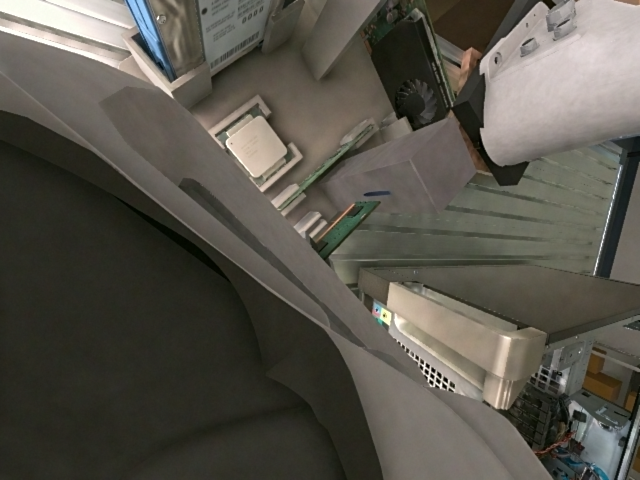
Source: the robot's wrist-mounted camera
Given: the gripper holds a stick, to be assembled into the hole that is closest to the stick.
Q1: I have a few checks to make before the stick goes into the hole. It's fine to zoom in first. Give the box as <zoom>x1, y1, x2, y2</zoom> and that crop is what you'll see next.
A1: <zoom>280, 140, 420, 280</zoom>
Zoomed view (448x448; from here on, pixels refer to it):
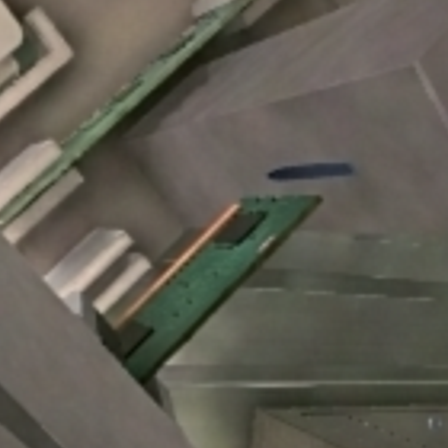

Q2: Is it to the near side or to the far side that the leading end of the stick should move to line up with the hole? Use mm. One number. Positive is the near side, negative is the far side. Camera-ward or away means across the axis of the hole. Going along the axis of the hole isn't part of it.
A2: -8

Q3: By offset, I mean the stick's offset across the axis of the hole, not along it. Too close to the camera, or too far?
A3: Too close.

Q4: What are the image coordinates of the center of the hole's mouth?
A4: (305, 172)

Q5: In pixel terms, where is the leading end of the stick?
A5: (279, 198)

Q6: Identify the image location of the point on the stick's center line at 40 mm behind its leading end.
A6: (158, 320)

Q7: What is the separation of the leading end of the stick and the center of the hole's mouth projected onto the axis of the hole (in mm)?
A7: 14 mm

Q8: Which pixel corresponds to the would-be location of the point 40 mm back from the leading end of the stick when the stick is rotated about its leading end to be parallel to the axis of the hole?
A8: (159, 320)
